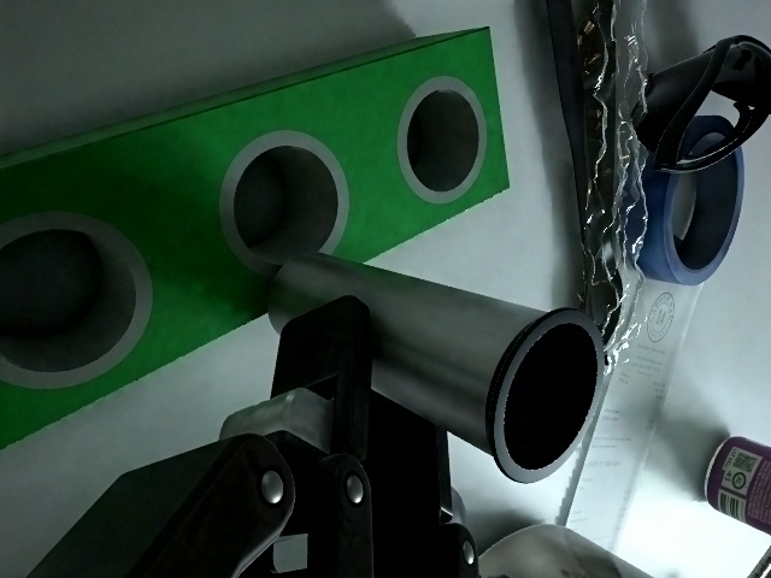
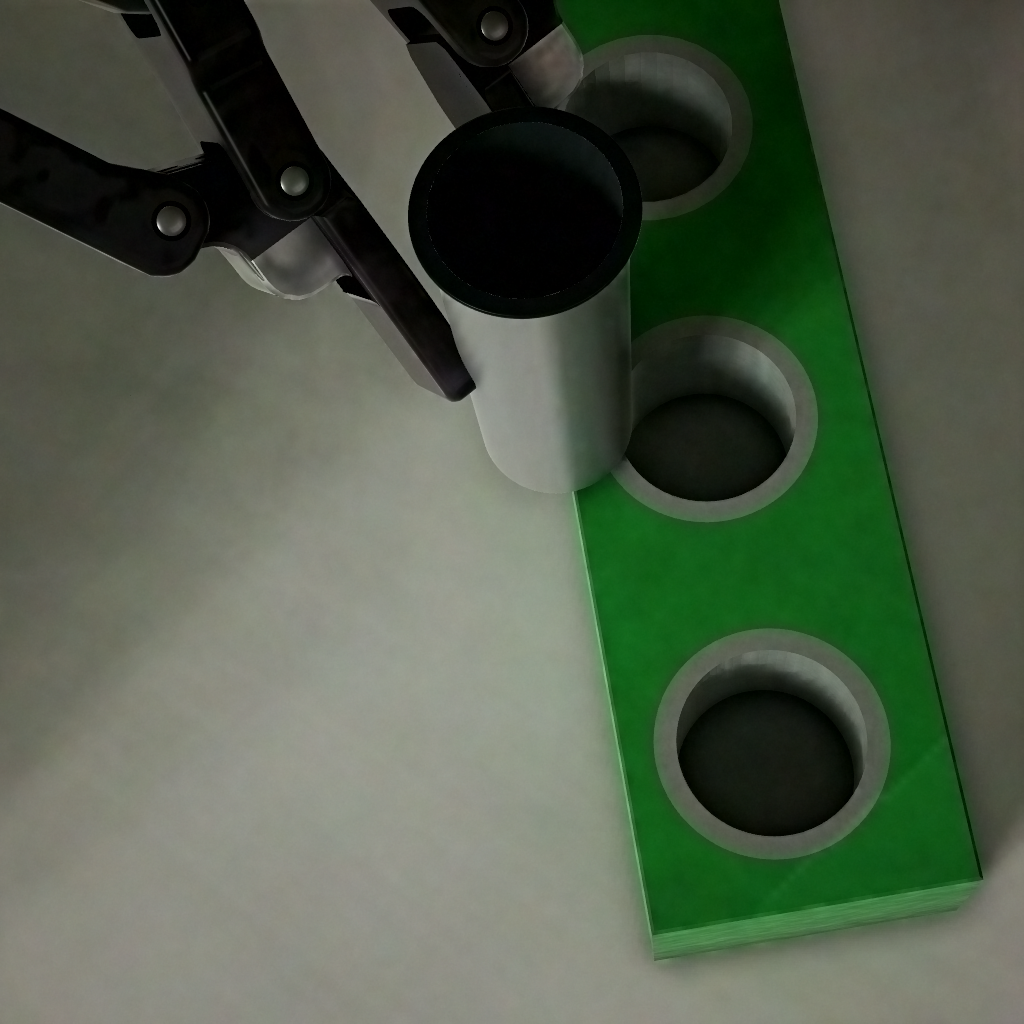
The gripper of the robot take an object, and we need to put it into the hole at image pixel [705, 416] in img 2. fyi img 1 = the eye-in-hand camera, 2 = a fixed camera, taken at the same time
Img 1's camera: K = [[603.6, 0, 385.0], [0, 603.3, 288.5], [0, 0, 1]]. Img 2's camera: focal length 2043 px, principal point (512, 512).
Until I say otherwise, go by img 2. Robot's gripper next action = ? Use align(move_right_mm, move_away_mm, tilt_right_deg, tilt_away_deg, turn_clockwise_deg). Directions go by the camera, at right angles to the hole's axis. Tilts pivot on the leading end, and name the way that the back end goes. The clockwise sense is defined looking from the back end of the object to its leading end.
align(26.3, 0.2, 0, 0, 0)
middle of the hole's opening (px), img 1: (289, 206)
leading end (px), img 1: (308, 298)
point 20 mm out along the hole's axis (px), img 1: (331, 215)
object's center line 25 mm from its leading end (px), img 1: (362, 320)
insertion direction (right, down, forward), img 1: [-0.63, -0.21, 0.75]
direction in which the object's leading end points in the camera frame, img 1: [-0.63, -0.20, 0.75]
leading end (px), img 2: (557, 423)
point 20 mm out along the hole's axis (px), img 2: (707, 372)
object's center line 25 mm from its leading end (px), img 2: (548, 368)
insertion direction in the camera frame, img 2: [0.08, 0.33, 0.94]
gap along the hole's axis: 1.5 mm
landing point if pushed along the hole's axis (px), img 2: (557, 427)
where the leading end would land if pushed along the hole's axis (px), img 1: (305, 297)
